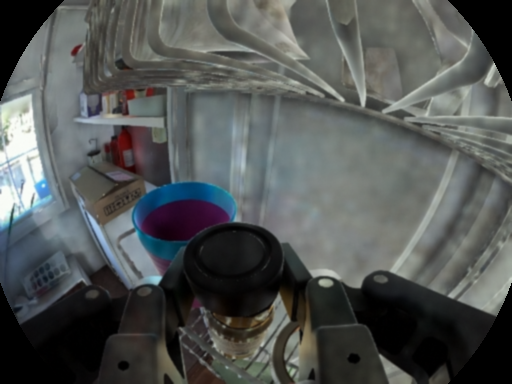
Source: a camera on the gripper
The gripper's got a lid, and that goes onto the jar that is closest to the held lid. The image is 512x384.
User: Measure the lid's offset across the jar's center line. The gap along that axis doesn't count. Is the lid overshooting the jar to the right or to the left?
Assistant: left
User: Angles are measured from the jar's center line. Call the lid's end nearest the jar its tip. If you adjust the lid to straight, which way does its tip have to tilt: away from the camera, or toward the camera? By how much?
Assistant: Away from the camera, 2 degrees
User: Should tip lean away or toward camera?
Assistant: away
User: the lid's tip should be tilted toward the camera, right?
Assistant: no
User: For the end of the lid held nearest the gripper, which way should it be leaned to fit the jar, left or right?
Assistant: right
